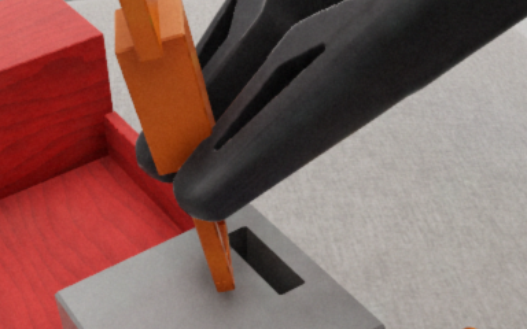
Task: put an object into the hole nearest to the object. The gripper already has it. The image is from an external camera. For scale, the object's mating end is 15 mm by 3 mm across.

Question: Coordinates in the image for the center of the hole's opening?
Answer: (262, 259)

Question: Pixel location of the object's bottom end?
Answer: (222, 257)

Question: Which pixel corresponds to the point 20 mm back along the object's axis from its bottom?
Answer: (195, 173)

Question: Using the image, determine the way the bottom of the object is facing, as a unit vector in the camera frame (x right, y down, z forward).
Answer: [0.29, 0.65, 0.71]

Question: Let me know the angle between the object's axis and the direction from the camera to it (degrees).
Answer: 41.8

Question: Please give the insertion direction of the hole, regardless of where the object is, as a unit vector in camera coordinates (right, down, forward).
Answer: [0.12, 0.72, 0.68]

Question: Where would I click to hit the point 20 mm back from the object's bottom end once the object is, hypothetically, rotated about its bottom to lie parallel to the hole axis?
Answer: (218, 164)

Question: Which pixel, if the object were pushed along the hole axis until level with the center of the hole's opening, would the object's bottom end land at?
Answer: (222, 264)

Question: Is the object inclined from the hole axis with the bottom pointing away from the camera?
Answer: yes

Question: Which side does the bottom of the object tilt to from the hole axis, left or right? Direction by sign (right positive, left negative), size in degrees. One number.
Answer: 9.6

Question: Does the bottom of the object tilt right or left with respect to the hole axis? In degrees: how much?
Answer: 9.6° right

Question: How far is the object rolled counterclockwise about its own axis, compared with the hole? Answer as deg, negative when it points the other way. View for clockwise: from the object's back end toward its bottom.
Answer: -28.8

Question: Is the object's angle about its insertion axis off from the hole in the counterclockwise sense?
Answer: No.

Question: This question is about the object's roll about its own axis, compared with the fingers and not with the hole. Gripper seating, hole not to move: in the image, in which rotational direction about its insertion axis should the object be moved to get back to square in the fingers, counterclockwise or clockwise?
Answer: Counterclockwise

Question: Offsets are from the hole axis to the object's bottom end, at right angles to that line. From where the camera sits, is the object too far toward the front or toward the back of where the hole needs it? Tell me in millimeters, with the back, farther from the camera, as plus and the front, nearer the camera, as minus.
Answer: -1.2 mm

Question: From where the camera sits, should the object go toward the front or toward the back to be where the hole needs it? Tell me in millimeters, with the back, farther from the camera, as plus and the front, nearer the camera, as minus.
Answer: +1.2 mm
